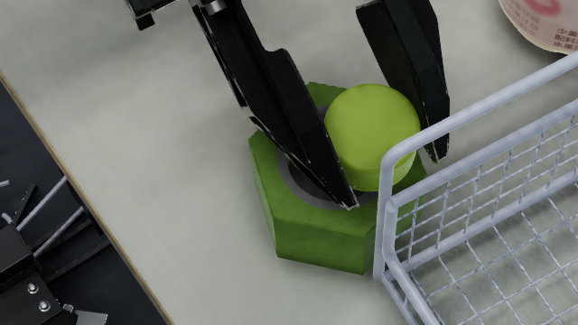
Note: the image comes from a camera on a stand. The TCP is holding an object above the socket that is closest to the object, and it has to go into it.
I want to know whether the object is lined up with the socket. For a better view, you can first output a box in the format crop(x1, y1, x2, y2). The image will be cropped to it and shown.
crop(210, 30, 470, 290)
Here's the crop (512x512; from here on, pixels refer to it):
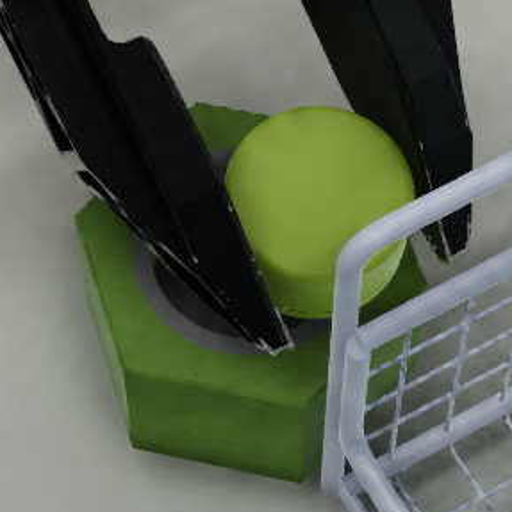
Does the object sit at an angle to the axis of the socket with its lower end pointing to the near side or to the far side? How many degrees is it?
7° to the far side
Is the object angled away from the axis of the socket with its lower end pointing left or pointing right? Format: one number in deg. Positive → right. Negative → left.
-3
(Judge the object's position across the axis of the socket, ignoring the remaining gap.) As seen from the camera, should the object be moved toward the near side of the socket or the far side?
near
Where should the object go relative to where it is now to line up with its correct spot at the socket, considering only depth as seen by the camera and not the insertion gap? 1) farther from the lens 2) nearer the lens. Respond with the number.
2
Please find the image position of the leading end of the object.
(311, 231)
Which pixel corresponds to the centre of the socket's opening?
(249, 248)
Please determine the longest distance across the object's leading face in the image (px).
186
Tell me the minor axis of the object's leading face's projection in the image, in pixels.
173
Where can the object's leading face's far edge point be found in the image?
(313, 145)
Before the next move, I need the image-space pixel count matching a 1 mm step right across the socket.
6.3
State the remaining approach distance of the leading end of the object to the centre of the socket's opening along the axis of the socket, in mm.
5.0 mm
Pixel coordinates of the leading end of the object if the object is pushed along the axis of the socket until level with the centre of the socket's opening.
(310, 245)
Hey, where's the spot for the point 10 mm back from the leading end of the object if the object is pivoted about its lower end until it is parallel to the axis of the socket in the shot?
(312, 201)
